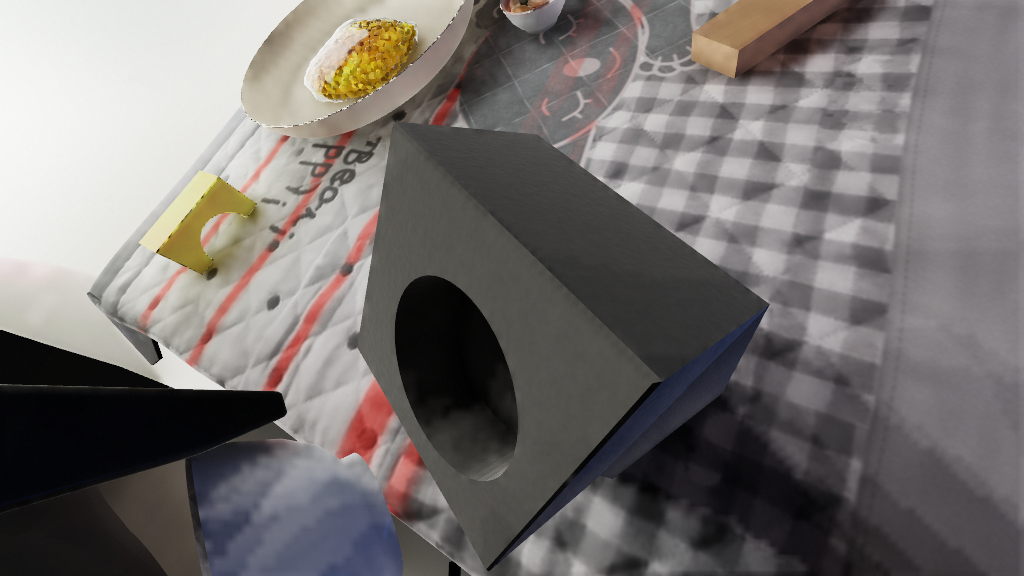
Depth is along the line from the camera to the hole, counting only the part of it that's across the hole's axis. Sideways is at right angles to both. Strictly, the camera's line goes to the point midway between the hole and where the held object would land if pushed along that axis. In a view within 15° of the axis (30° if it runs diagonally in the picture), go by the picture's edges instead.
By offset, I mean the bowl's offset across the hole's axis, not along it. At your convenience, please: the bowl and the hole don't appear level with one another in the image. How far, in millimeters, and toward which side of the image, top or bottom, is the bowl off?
Toward the bottom, 15.8 mm
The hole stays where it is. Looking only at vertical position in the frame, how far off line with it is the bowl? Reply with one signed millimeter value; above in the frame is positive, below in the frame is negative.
-15.8 mm
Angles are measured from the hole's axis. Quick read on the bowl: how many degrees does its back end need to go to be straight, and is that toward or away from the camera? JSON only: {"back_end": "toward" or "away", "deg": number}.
{"back_end": "toward", "deg": 3}
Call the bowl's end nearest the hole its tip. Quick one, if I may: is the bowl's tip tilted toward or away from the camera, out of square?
Toward
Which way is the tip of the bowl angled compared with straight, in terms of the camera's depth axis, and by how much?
Toward the camera, 3°
